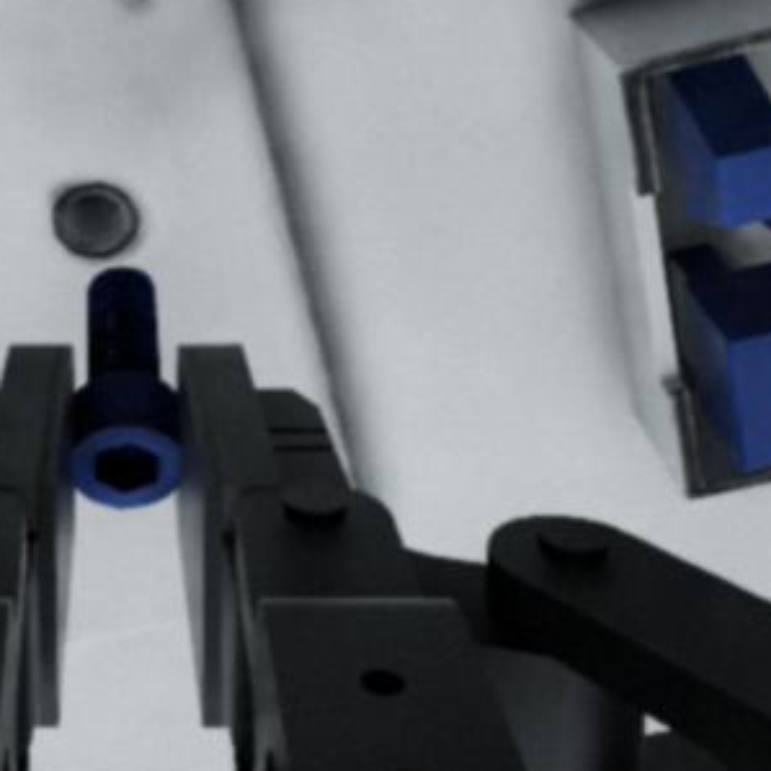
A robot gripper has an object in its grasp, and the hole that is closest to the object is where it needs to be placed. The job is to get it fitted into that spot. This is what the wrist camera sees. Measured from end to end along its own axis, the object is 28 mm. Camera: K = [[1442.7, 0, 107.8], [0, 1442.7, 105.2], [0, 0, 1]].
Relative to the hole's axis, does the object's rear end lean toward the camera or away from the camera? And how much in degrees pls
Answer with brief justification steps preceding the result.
If it were straight, the object would be seen about 29° from end-on
It's seen about 41° from end-on
Its rear end leans 41 - 29 = 12° away from the camera, so its leading end points toward the camera
Final answer: Away, 12 degrees

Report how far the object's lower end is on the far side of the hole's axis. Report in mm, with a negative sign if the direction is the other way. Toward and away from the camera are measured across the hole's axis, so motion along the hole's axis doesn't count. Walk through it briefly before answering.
Leading end at x=121, y=289, hole at x=95, y=221
Gap along the axis ≈ 22.0 mm
Pushed straight in, it lands at x=120, y=208
Its miss has a component of 13.0 px toward the camera
Scale that way ≈ 6.7 px/mm
Offset = 13.0 / 6.7 = 1.9 mm
Final answer: -1.9

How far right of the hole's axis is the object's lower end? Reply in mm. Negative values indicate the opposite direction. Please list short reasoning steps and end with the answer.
Leading end at x=121, y=289, hole at x=95, y=221
Gap along the axis ≈ 22.0 mm
Pushed straight in, it lands at x=120, y=208
Its miss has a component of 25.2 px right
Scale that way ≈ 7.46 px/mm
Offset = 25.2 / 7.46 = 3.4 mm
Final answer: 3.4
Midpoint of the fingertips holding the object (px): x=126, y=457
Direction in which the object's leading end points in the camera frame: [-0.02, -0.56, 0.83]
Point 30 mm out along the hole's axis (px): x=91, y=338
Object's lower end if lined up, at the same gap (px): x=92, y=303
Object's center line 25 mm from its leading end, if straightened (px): x=122, y=409
